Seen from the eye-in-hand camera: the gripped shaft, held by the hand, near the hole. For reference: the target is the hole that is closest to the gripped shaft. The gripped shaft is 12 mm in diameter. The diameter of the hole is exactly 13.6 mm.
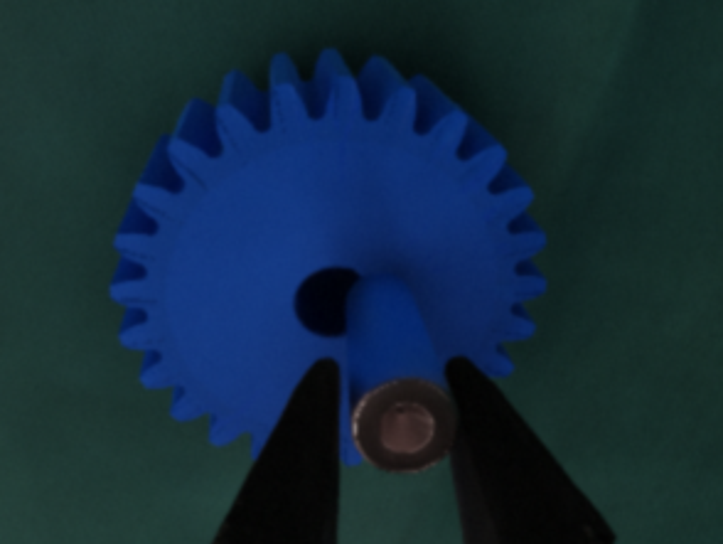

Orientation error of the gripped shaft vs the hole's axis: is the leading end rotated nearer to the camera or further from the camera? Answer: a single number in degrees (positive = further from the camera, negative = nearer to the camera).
15
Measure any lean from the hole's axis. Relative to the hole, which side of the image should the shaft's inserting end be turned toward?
Left
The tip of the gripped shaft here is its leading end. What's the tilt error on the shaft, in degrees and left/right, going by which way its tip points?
2° right
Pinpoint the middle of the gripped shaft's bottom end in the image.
(379, 304)
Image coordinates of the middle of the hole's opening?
(334, 302)
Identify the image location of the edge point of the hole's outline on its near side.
(325, 270)
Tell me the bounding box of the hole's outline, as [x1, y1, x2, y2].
[296, 269, 372, 335]
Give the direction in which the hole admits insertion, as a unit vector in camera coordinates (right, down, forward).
[-0.19, -0.44, 0.88]
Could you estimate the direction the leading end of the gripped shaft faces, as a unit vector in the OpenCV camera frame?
[-0.09, -0.21, 0.97]
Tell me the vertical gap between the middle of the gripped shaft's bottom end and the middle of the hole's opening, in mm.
3.4 mm
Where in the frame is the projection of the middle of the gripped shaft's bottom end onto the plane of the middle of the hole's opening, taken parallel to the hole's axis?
(376, 295)
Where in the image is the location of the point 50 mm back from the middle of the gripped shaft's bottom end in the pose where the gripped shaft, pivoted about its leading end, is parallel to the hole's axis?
(446, 513)
